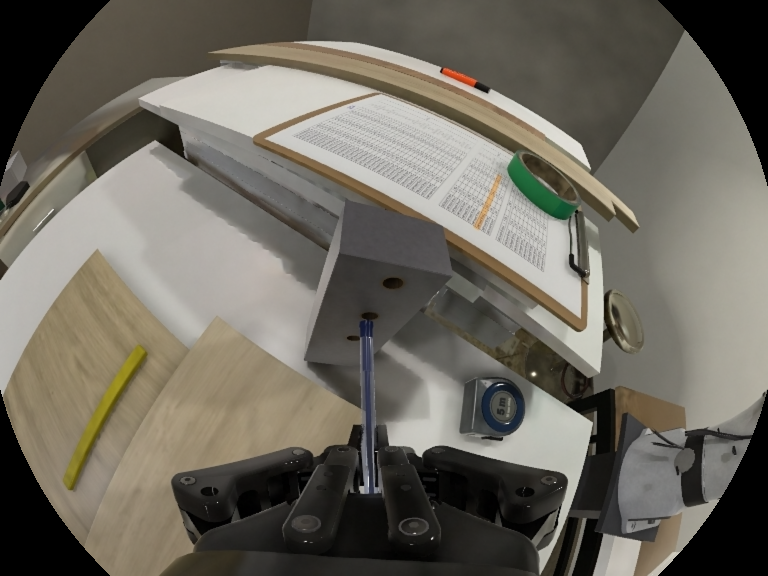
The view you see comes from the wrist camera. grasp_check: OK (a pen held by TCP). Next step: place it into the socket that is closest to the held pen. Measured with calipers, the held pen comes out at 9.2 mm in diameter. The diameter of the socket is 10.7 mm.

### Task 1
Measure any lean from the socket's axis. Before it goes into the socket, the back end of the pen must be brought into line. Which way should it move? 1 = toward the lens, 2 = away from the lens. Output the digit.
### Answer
1
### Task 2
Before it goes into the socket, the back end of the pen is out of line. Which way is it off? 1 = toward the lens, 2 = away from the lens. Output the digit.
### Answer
2
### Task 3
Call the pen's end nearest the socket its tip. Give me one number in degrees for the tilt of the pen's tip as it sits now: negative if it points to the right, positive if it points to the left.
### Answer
+1.5°
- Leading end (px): (366, 322)
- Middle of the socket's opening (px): (369, 316)
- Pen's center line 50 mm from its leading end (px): (368, 405)
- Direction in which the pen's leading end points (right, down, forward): [-0.04, -0.88, 0.47]
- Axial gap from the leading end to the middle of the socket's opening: 5.7 mm
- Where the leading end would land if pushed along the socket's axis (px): (366, 314)
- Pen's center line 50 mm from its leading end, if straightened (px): (365, 404)
